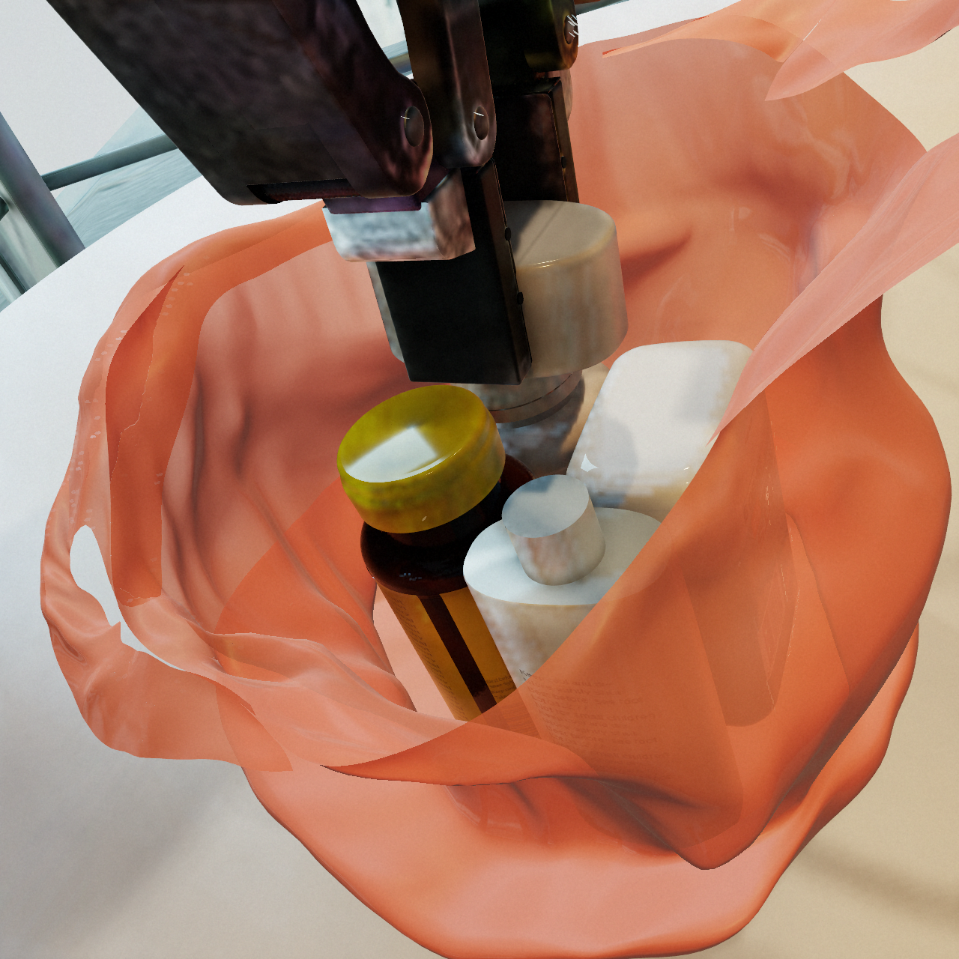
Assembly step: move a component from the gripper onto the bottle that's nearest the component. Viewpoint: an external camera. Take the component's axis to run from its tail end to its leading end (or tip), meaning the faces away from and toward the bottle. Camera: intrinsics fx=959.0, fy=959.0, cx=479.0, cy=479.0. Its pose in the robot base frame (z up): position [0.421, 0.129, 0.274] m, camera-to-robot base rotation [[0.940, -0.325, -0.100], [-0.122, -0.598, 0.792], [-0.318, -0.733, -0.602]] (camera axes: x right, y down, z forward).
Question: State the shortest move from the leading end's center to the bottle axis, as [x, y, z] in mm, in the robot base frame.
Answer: [-4.1, -9.1, 0.0]

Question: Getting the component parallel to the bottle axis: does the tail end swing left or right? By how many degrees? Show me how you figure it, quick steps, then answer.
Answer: Leading end at (505, 334)
10 mm back along its center line: (495, 287)
If it were straight, that would be at (489, 288)
The difference has a component of 7.0 px right
At about 5.61 px/mm, that's 7.0 / 5.61 = 1.2 mm
Its tail end leans asin(1.2 / 10) = 7° that way, so its leading end points left
Answer: left, 7 degrees

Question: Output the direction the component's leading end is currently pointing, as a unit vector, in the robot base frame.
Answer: [-0.13, 0.01, -0.99]

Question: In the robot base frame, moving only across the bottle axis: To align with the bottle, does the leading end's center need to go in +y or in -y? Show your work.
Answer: Move right ≈ -4.5 mm, along [1.00, 0.04, 0.00]
Move away from the camera ≈ -8.9 mm, along [-0.04, 1.00, 0.00]
y: -4.5 × 0.04 + -8.9 × 1.0 = -9.1 mm
Answer: -y

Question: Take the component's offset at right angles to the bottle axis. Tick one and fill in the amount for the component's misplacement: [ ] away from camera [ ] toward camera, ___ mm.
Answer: Away from camera, 8.9 mm

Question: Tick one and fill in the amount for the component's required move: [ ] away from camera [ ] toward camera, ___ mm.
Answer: Toward camera, 8.9 mm

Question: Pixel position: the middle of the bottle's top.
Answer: (544, 505)

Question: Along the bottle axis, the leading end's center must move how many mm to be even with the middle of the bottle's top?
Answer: 34.3 mm

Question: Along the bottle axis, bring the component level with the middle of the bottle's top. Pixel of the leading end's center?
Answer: (555, 471)
